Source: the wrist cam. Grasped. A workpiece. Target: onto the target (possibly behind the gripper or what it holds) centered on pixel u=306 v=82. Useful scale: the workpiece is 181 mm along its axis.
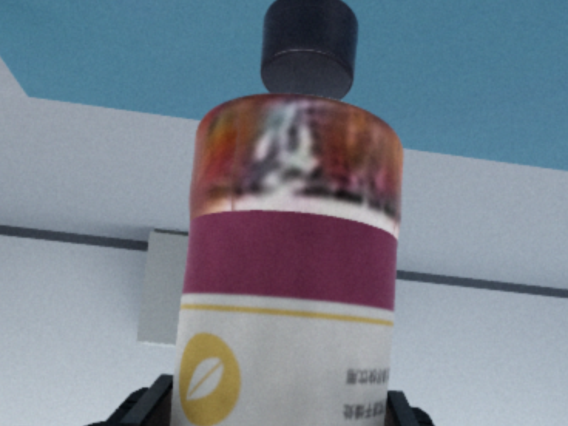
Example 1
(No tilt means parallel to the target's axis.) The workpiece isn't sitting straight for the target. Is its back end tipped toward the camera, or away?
Away
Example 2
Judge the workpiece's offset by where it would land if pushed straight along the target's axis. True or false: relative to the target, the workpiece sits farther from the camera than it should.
False
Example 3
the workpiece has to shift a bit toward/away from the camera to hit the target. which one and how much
away, 4 mm
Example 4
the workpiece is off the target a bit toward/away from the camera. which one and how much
toward, 4 mm
